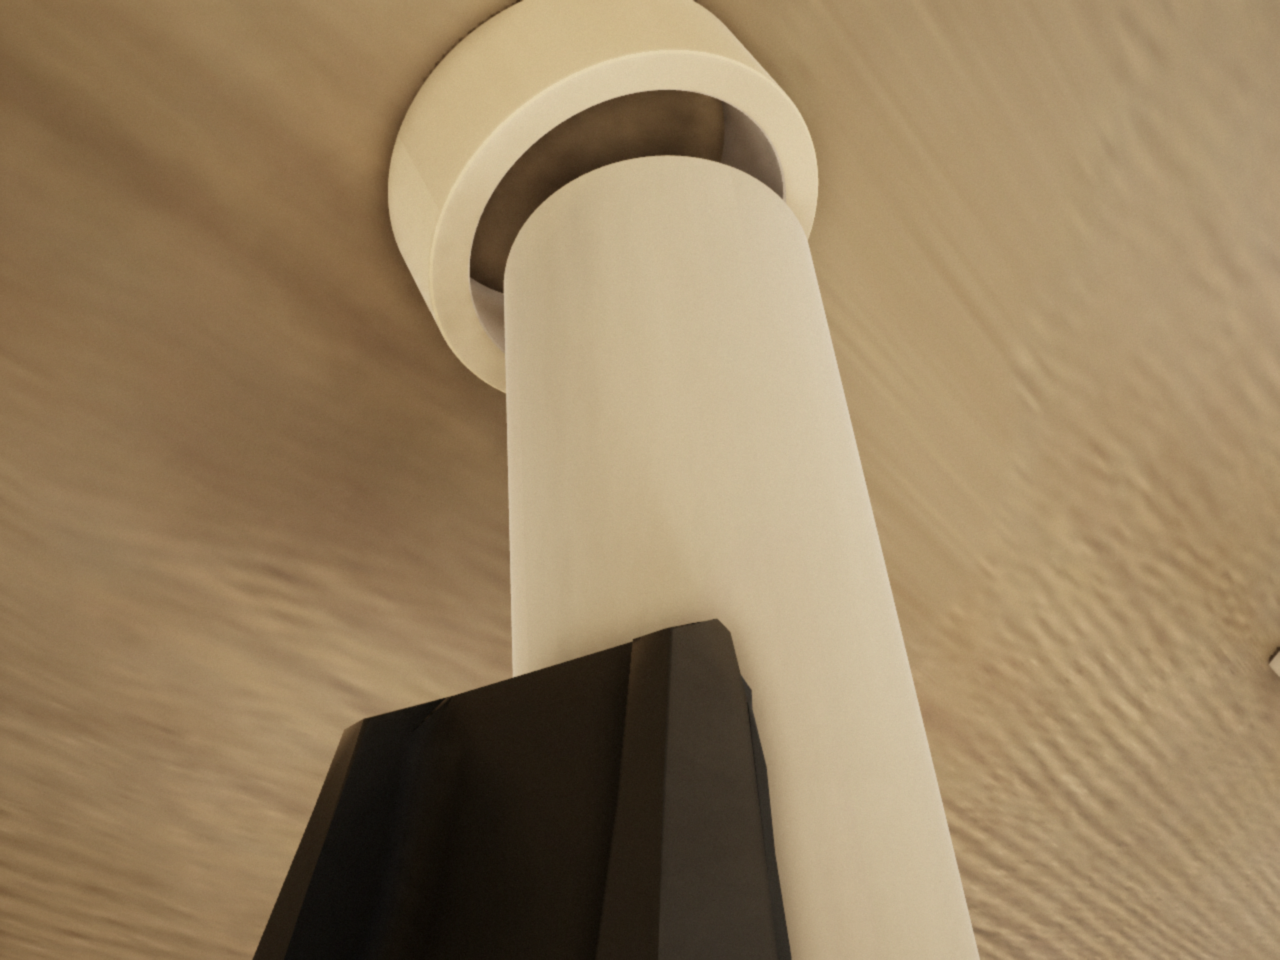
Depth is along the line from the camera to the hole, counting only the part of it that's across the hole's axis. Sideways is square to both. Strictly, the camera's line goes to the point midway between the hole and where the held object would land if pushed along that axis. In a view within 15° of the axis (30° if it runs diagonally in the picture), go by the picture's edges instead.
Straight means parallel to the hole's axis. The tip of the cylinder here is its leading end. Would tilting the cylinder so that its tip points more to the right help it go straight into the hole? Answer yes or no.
no
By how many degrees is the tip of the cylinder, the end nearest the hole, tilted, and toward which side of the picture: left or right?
17° to the right
